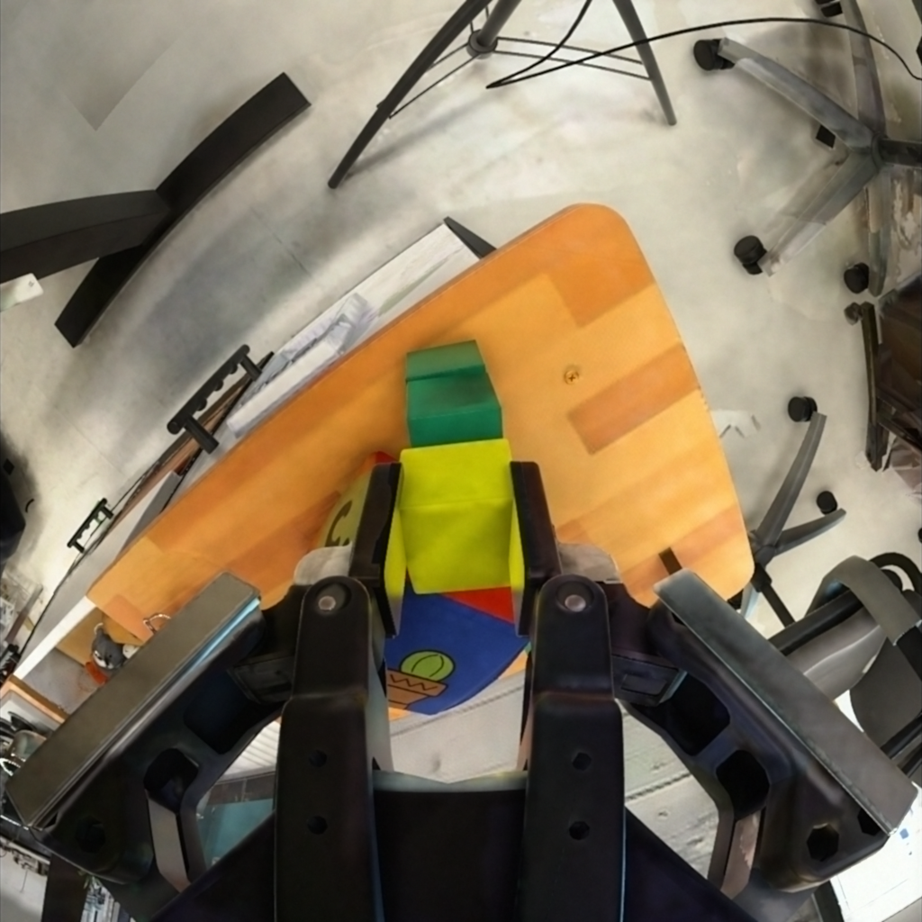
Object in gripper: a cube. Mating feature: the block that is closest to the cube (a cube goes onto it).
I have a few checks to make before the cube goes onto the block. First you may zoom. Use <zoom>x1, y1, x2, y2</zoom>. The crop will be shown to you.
<zoom>310, 350, 580, 620</zoom>
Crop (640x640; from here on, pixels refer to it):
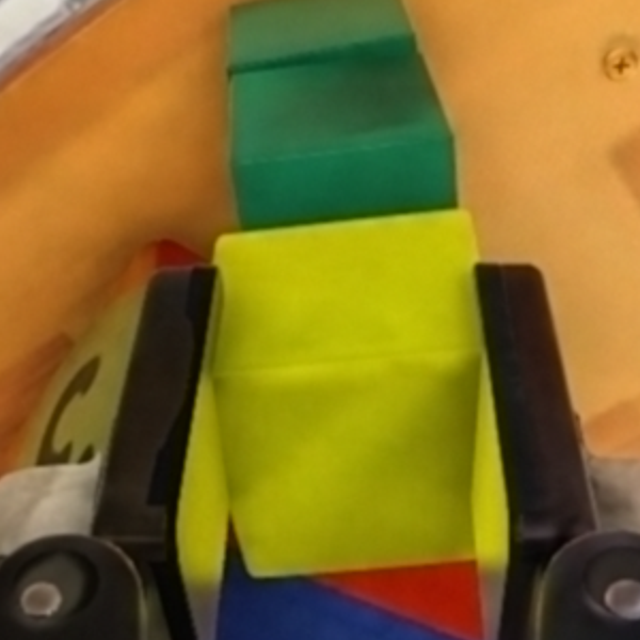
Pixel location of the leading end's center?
(359, 321)
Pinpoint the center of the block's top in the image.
(352, 245)
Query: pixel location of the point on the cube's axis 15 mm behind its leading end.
(358, 402)
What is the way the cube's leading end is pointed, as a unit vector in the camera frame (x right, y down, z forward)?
[0.00, -0.55, 0.84]
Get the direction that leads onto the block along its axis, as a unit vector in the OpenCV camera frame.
[-0.09, -0.53, 0.84]
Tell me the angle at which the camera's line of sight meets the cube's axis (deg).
36
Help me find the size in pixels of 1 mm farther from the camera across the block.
6.4
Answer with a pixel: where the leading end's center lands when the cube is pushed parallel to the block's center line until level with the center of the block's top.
(346, 243)
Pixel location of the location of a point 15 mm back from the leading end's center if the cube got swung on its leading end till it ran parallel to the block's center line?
(371, 401)
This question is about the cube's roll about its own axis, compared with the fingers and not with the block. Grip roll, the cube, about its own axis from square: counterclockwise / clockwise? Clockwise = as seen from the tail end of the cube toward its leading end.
Counterclockwise
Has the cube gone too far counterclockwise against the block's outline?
Yes
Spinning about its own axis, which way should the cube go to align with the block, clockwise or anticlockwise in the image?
It should go clockwise.
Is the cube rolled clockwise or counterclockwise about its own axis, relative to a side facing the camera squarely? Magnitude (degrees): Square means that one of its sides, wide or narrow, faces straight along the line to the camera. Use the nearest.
7° counterclockwise
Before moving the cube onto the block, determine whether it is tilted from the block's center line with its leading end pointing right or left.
Right
